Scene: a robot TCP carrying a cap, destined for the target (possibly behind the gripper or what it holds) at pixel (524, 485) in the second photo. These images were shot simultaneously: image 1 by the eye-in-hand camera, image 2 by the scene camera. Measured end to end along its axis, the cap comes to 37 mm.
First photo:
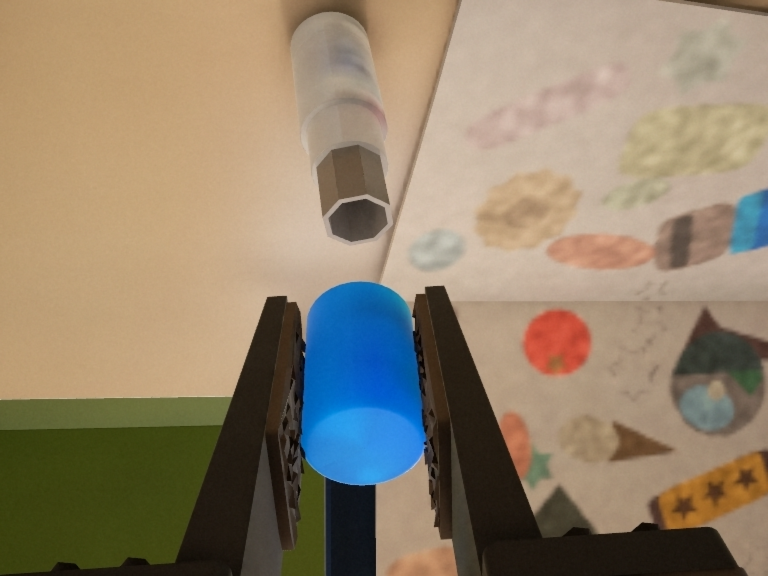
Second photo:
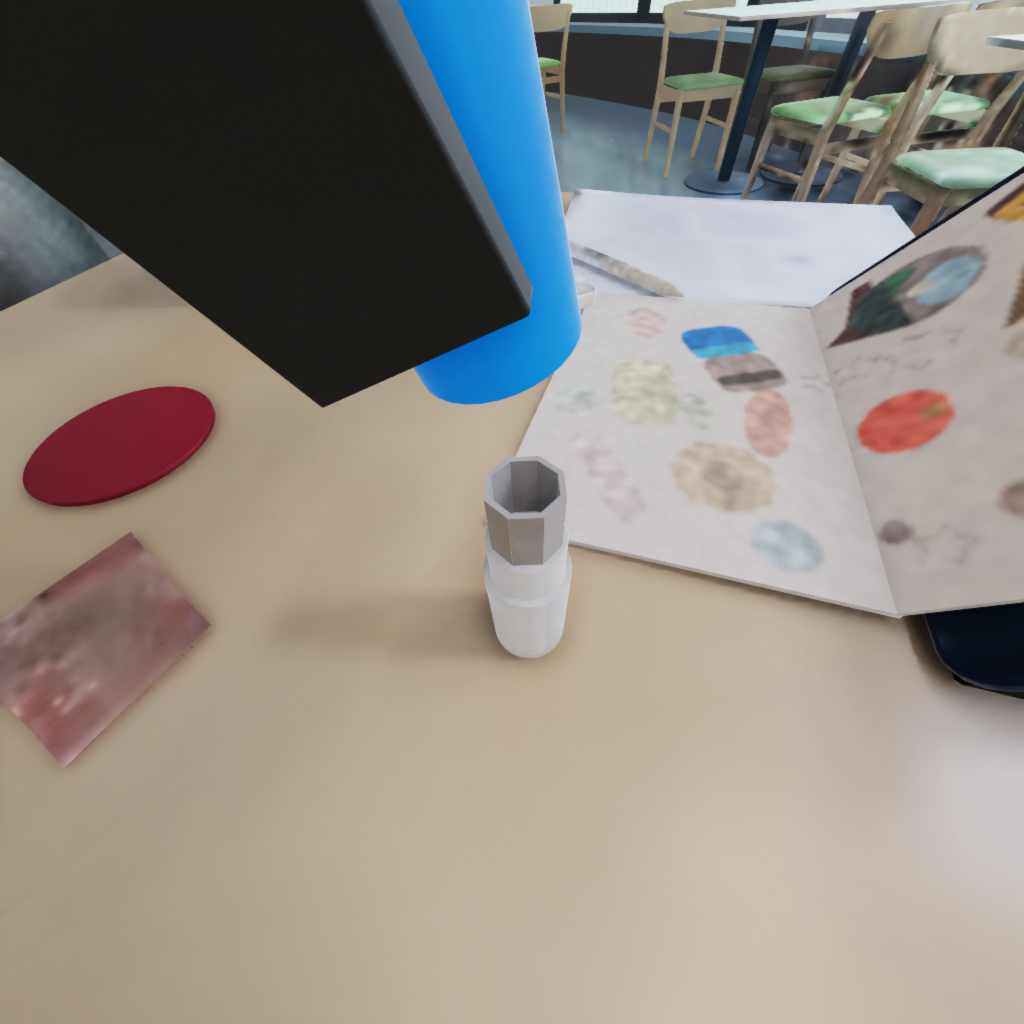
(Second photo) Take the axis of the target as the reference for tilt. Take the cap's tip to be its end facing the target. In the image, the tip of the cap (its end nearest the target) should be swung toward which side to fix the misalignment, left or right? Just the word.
left
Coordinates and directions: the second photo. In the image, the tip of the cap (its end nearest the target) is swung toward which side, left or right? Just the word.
right
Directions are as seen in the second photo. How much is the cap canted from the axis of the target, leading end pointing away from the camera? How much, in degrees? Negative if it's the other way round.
3
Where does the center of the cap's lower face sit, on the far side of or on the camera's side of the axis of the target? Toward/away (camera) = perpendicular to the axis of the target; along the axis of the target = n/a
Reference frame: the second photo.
camera's side
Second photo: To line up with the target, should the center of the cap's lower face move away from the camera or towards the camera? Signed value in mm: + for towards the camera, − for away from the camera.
-3.3
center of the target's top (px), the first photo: (358, 220)
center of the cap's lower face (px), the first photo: (359, 322)
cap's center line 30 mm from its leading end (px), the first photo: (363, 419)
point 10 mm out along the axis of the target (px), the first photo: (363, 249)
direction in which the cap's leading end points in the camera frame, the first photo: [-0.05, -0.60, 0.80]
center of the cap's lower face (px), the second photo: (498, 345)
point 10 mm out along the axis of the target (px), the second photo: (523, 452)
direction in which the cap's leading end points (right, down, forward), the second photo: [0.29, 0.53, 0.80]
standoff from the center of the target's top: 34.9 mm
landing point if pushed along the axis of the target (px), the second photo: (510, 498)
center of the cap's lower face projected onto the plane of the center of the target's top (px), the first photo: (343, 215)
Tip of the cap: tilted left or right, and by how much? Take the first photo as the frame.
Right by 4°
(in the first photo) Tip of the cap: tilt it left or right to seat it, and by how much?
Left by 4°
